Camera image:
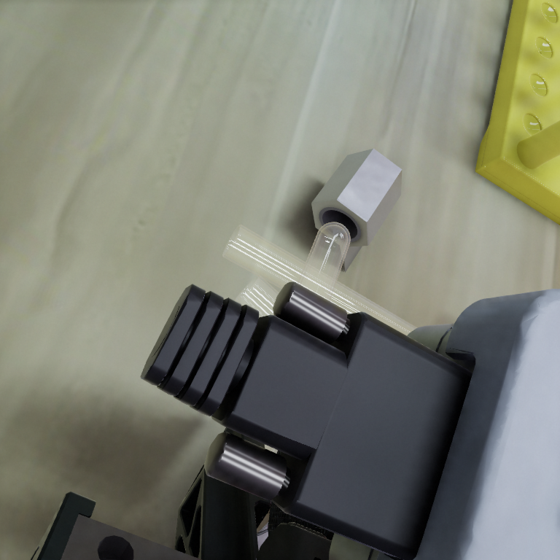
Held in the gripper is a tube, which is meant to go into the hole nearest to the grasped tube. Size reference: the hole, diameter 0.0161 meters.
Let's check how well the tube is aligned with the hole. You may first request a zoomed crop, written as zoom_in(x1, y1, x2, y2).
zoom_in(290, 170, 410, 290)
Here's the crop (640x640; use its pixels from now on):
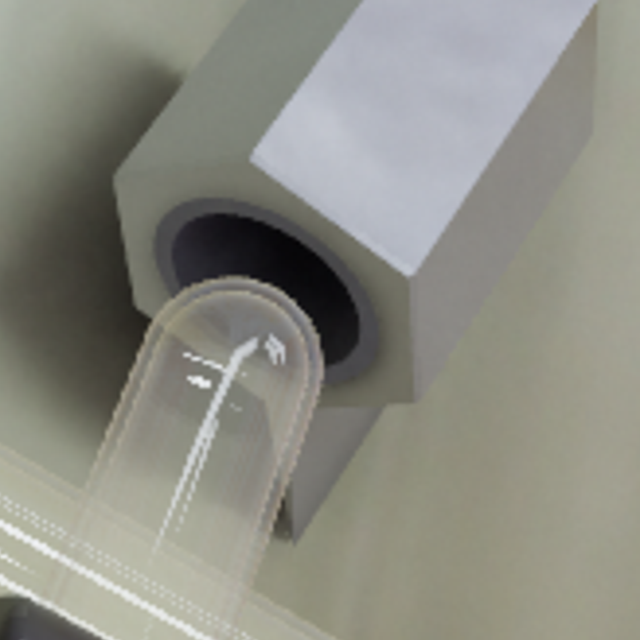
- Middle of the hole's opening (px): (264, 292)
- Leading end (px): (258, 294)
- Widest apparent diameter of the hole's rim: 211 px
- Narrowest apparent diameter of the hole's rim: 120 px
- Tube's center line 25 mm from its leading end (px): (152, 576)
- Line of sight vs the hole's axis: 55.7°
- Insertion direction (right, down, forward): [0.53, -0.74, 0.42]
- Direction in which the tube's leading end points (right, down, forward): [0.35, -0.86, 0.38]
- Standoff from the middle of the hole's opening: 1.1 mm
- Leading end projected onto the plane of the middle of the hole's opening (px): (265, 284)
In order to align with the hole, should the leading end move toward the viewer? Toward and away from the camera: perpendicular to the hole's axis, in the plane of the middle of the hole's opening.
No
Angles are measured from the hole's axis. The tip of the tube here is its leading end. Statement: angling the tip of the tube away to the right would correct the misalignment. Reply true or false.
true
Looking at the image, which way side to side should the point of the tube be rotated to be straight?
Right
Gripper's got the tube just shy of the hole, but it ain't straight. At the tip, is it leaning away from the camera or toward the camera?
Toward
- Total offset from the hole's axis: 1.0 mm
